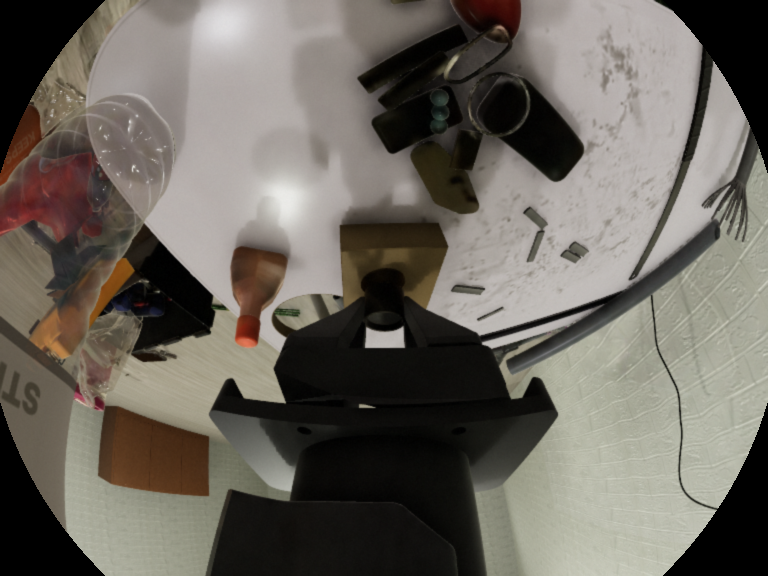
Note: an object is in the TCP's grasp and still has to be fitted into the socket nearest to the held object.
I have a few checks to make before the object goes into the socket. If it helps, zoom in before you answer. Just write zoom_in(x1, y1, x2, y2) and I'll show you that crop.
zoom_in(310, 240, 410, 340)
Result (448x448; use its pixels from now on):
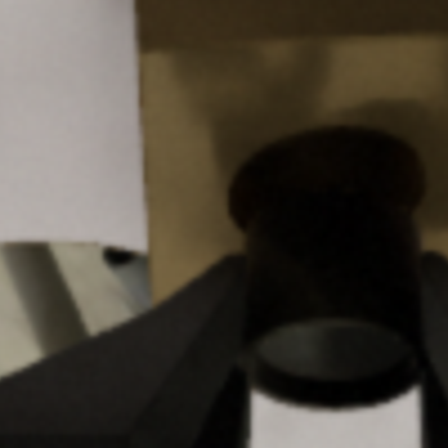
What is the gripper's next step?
Swing the object's tail end 8° right, pivoting on its leading end. Move the object 7 mm towards the camera. Then guide it straight in.
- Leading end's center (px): (333, 242)
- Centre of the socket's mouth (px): (327, 193)
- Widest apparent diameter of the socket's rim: 202 px
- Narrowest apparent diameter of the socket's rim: 124 px
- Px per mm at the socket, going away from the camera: 4.7
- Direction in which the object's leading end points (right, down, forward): [0.00, -0.81, 0.59]
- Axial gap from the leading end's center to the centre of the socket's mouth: 3 mm
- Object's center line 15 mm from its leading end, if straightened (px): (349, 337)
